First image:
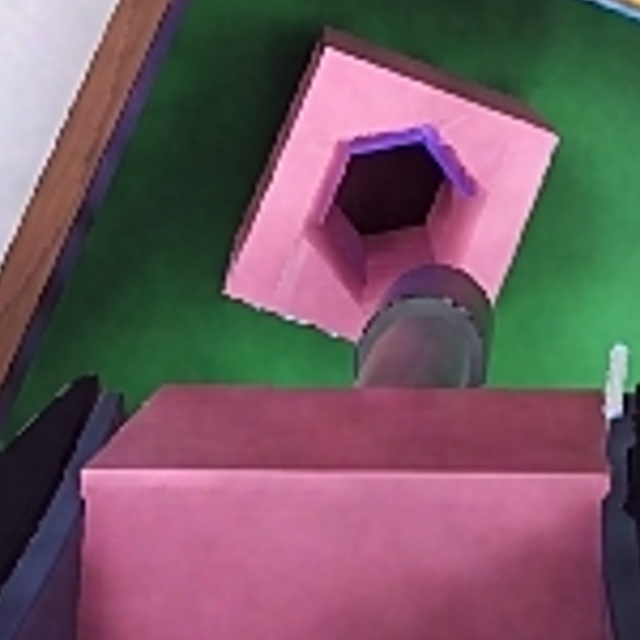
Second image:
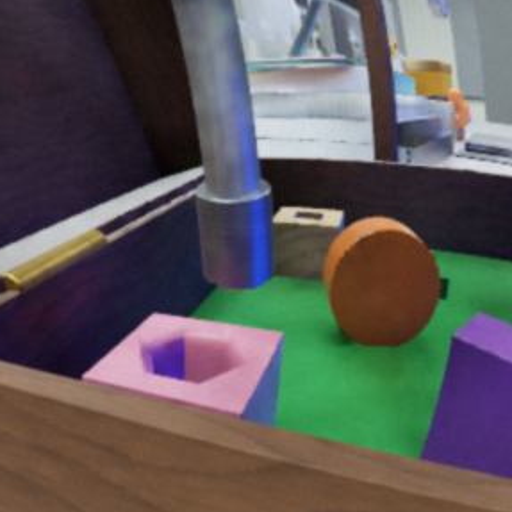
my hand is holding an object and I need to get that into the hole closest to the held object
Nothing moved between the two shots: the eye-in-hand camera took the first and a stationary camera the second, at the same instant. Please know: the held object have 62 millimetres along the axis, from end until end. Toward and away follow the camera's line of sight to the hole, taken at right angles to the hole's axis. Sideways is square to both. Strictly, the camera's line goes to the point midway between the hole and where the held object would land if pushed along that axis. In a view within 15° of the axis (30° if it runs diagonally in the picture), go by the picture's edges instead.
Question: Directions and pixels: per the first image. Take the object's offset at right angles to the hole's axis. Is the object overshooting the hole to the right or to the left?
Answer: right

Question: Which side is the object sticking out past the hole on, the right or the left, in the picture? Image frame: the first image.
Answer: right

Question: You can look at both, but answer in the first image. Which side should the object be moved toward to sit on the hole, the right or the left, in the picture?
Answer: left

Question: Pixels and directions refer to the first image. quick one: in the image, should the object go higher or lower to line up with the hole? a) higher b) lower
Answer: a

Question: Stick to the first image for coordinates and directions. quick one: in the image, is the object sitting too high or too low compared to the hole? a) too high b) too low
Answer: b

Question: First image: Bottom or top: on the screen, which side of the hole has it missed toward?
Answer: bottom

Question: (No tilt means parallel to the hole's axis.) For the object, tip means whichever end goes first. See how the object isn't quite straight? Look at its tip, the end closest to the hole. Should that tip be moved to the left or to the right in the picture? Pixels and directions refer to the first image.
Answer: Left

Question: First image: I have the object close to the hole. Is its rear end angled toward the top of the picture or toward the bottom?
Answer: Top

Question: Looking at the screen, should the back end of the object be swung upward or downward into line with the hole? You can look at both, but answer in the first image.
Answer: downward
